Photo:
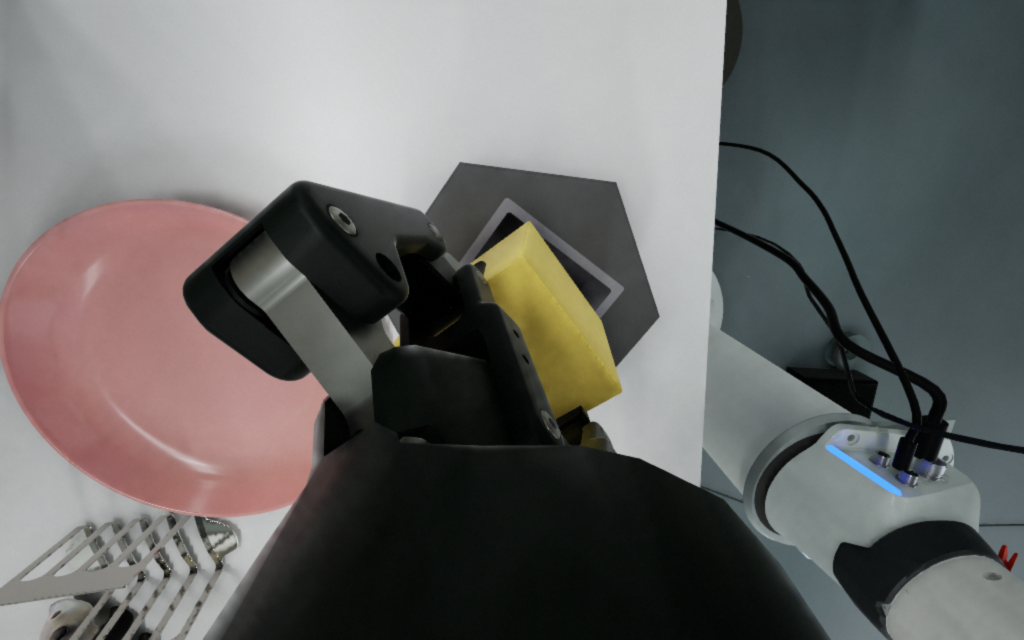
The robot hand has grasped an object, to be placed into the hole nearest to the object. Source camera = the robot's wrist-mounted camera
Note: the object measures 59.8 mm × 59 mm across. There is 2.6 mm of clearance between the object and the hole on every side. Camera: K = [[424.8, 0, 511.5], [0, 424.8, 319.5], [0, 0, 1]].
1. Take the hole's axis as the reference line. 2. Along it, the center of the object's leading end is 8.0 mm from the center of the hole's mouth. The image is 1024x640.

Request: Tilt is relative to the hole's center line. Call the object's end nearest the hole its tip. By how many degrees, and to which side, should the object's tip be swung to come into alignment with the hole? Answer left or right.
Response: 10 degrees, left
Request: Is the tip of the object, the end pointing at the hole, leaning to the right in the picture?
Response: Yes
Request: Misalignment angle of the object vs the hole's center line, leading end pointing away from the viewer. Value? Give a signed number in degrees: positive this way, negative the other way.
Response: -2
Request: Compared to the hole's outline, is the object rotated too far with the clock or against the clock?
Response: with
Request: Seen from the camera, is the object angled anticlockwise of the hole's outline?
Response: No
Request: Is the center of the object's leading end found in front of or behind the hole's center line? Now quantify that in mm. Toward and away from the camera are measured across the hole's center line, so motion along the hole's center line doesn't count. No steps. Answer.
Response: In front, 2.1 mm
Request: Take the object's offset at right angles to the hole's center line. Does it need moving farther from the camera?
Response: Yes.
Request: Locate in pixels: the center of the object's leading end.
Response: (516, 307)
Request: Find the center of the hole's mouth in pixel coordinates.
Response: (522, 304)
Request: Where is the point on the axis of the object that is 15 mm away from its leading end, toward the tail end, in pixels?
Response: (513, 319)
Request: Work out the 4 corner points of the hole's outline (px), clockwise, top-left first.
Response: (508, 211), (612, 290), (534, 385), (431, 318)
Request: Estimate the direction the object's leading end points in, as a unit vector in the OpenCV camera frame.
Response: [0.07, -0.39, 0.92]
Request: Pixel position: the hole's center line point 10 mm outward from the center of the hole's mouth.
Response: (524, 310)
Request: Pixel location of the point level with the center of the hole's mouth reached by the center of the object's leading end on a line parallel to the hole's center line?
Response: (514, 302)
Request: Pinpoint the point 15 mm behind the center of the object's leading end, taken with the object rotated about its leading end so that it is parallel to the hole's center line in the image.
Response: (519, 317)
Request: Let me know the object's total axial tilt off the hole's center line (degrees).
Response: 10°
